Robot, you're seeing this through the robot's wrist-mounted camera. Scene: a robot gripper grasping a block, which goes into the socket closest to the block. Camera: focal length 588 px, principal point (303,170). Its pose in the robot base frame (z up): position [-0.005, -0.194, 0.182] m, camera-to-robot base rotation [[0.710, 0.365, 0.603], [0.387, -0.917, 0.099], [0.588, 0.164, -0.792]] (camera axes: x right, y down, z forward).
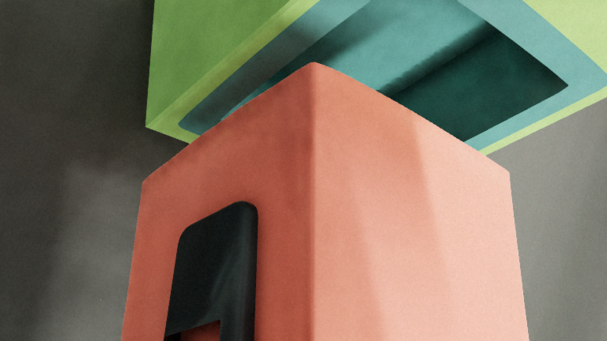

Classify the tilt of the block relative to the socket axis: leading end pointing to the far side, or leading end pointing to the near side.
Far side
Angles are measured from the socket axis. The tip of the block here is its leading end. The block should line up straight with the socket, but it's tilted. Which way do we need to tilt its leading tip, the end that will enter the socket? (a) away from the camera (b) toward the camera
b
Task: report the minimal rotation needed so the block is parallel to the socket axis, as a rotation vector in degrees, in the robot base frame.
[-2, 2, 3]
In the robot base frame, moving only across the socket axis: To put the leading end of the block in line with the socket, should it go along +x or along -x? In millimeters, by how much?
13.7 mm +x
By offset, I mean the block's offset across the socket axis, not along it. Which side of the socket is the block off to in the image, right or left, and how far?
Left, 20.1 mm
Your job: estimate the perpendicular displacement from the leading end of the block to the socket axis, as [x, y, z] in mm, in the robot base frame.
[13.7, 9.3, 11.6]
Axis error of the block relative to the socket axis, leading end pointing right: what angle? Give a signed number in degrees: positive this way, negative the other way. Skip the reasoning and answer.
+4
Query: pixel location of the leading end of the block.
(320,175)
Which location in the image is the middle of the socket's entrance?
(392,103)
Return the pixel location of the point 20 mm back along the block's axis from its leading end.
(320,252)
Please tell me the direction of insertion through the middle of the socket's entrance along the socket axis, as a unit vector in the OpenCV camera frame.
[-0.07, -0.87, 0.49]
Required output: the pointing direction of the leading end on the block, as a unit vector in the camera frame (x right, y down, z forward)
[0.01, -0.86, 0.51]
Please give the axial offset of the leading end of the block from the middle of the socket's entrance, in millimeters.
19.3
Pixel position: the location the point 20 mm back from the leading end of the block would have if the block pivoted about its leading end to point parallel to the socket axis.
(327,253)
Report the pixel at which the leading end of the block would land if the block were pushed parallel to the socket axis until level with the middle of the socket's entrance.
(313,110)
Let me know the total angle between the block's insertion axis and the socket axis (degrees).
5
